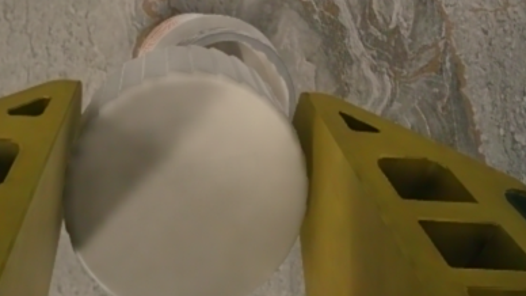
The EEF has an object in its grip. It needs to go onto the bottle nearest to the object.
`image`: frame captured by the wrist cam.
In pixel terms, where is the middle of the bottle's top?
[228, 105]
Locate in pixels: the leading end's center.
[183, 152]
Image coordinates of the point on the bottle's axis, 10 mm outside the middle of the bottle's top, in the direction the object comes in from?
[237, 112]
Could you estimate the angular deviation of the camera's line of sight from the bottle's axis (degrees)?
14.4
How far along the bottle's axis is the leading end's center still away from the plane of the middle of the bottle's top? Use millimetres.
Can't tell exactly when looking along the axis: roughly 21 to 36 mm. A side view would settle it.
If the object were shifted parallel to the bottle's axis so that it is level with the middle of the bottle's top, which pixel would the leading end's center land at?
[170, 121]
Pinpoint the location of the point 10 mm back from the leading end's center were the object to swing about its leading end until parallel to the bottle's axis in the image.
[189, 167]
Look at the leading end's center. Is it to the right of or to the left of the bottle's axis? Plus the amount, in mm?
15 mm left
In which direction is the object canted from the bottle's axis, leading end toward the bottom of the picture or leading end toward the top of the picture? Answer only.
Up
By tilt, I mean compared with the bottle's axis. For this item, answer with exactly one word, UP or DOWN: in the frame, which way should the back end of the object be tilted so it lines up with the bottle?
UP
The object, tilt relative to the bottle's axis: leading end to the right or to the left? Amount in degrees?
3.2° right
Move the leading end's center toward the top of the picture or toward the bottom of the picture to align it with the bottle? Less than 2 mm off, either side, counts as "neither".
Up
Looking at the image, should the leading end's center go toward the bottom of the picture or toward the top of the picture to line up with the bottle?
Up
